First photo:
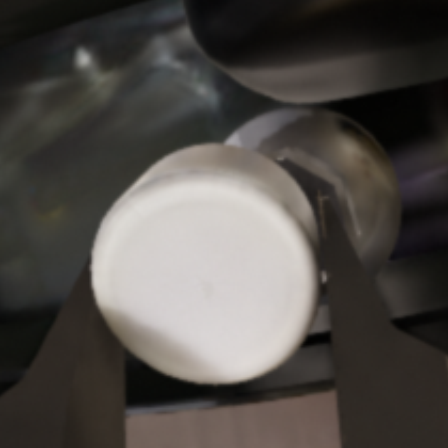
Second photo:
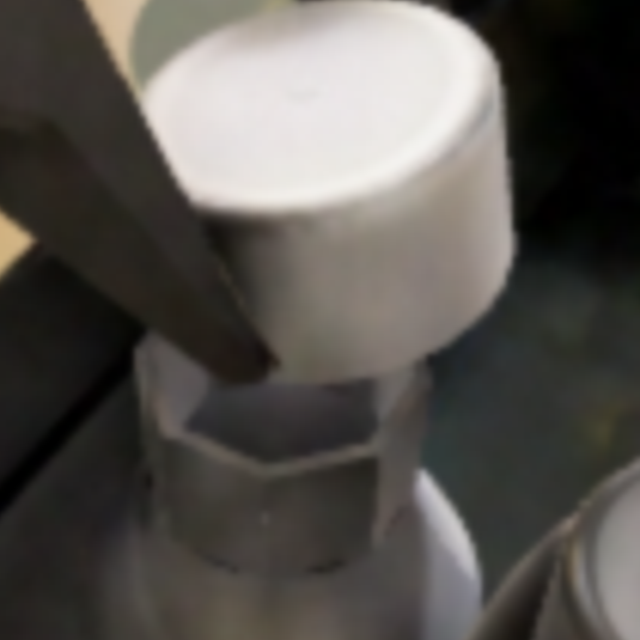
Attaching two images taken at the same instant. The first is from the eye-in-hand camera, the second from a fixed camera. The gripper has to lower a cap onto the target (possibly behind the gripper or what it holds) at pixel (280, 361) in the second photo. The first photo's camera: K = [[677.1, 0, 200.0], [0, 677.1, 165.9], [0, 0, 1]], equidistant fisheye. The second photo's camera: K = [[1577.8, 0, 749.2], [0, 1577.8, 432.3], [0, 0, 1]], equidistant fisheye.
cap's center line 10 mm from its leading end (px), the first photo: (213, 264)
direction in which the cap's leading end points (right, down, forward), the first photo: [0.12, -0.23, 0.97]
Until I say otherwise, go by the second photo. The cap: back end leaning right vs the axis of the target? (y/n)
no
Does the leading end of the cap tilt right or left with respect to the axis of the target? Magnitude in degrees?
13° right
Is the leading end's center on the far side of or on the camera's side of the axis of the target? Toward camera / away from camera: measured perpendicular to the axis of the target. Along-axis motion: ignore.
far side
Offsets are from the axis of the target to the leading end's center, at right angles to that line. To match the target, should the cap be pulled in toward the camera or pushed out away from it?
Pulled in
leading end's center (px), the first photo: (220, 241)
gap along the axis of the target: 6.3 mm
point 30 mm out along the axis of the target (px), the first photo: (243, 263)
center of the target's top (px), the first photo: (277, 231)
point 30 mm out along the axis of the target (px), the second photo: (289, 101)
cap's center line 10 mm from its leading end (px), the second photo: (319, 177)
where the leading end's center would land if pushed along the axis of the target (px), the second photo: (336, 309)
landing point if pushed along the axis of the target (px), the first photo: (228, 235)
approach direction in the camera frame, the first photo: [0.25, -0.04, 0.97]
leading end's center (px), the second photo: (339, 261)
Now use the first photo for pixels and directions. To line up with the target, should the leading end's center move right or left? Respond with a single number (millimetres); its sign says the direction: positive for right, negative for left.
8.4
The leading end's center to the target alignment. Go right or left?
right
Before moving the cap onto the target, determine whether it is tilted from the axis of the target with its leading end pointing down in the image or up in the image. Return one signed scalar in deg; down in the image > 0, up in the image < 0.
-11
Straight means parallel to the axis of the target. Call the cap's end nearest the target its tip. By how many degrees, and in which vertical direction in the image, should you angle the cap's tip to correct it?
11° down
